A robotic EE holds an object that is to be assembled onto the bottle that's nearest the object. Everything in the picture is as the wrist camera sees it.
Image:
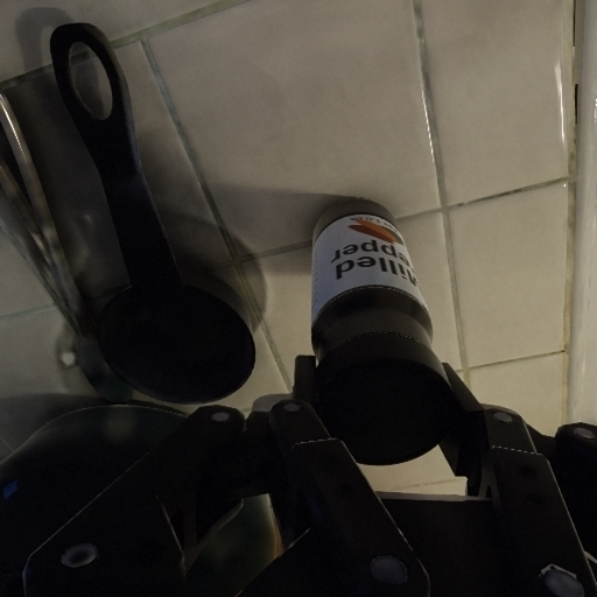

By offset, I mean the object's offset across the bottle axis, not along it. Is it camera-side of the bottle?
No.
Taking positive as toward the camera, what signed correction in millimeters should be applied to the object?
+3 mm
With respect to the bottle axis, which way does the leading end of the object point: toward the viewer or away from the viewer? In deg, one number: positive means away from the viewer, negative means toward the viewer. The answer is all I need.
+4.0
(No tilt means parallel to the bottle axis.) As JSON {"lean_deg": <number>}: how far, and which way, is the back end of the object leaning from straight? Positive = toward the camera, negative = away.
{"lean_deg": 4.0}
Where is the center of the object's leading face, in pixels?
[377, 387]
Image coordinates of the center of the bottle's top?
[377, 378]
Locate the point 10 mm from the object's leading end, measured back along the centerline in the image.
[381, 408]
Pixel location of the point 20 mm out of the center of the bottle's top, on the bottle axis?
[385, 425]
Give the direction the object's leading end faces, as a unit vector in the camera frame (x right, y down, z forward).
[0.03, -0.49, 0.87]
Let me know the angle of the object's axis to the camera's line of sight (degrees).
41.2
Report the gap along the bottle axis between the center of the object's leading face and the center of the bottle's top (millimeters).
2
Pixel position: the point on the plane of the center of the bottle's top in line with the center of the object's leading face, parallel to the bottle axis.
[376, 384]
